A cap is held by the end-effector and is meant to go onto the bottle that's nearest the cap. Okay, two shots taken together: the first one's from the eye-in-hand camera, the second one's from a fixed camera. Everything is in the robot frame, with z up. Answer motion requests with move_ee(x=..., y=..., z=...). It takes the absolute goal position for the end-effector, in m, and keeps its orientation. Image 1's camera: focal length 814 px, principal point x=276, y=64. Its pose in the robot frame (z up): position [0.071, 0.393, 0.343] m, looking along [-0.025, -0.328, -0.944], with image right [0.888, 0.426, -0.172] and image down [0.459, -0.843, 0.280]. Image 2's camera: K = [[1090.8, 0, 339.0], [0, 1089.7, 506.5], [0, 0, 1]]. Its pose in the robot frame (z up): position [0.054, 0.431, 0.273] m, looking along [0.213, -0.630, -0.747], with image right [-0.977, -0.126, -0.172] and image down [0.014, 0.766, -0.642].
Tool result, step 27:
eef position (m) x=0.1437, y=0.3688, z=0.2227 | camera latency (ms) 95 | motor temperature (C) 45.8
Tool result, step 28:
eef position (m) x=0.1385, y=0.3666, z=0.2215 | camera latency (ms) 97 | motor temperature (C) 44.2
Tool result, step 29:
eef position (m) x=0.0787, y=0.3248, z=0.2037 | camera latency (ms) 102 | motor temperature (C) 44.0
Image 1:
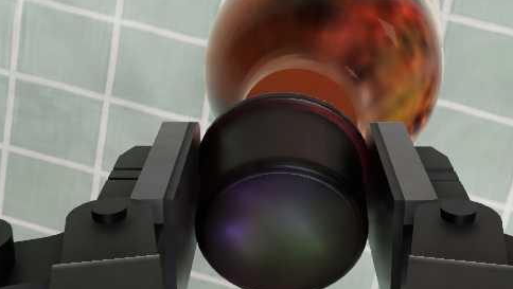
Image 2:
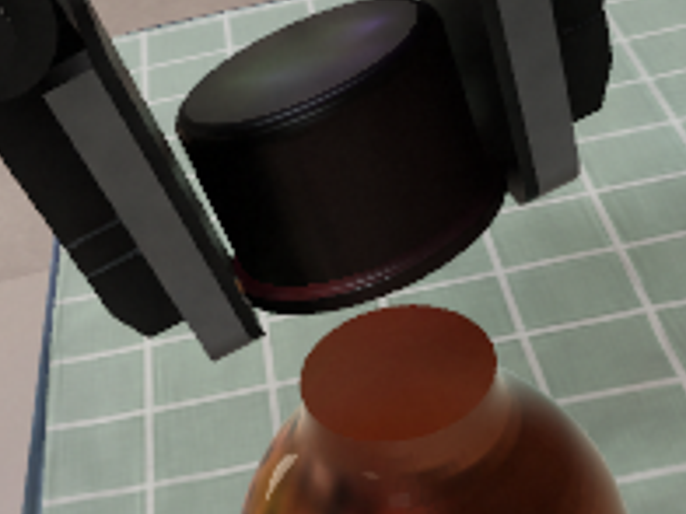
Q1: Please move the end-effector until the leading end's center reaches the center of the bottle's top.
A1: move_ee(x=0.0783, y=0.3248, z=0.1816)
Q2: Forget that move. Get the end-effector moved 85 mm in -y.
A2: move_ee(x=0.0787, y=0.2398, z=0.2037)
